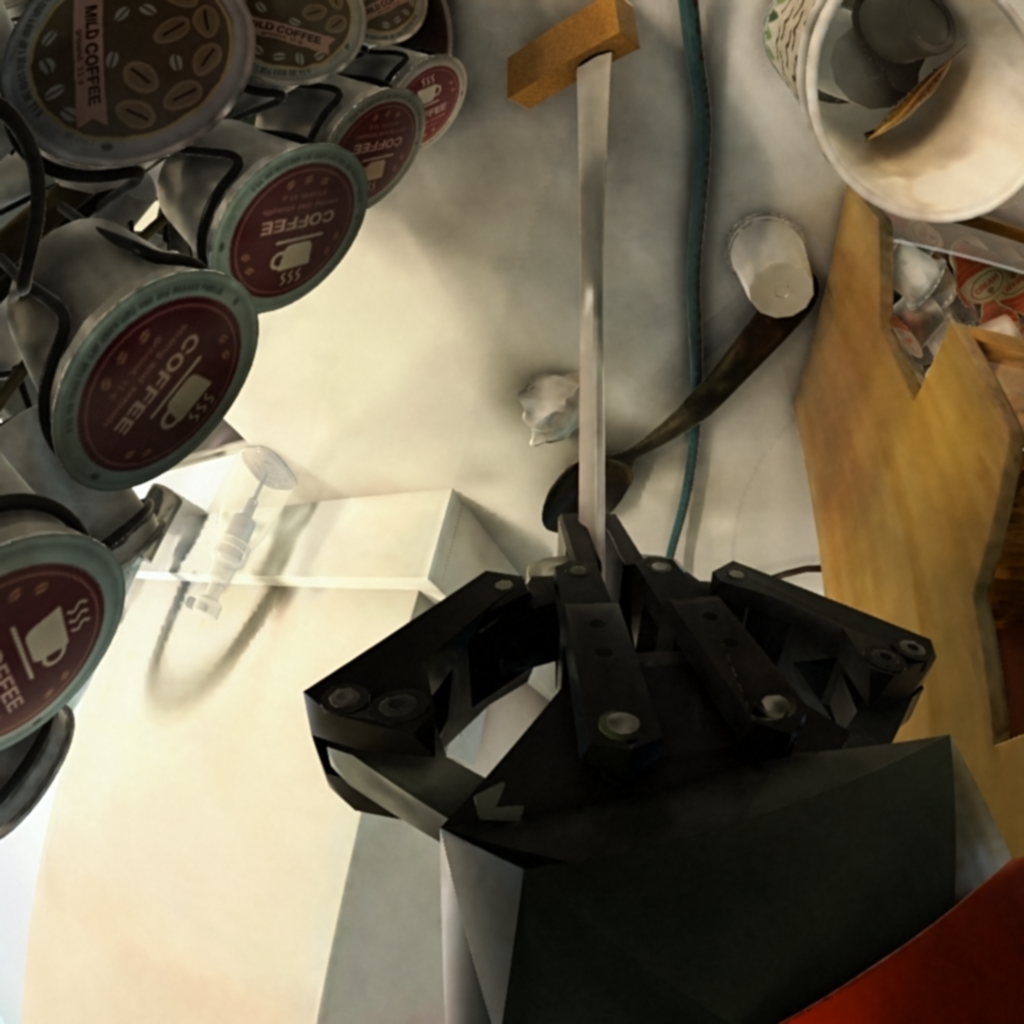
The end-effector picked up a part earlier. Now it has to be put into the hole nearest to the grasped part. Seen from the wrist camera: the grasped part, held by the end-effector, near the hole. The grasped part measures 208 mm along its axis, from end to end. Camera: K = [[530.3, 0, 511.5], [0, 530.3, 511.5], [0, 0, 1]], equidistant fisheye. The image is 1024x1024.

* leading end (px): [593, 59]
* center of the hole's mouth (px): [593, 59]
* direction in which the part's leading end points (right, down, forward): [0.01, -1.00, -0.09]
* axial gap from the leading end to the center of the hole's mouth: 1.4 mm
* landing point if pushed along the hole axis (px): [592, 56]
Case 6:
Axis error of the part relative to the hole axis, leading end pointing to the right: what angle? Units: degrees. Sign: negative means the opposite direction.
1
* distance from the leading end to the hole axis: 1.6 mm
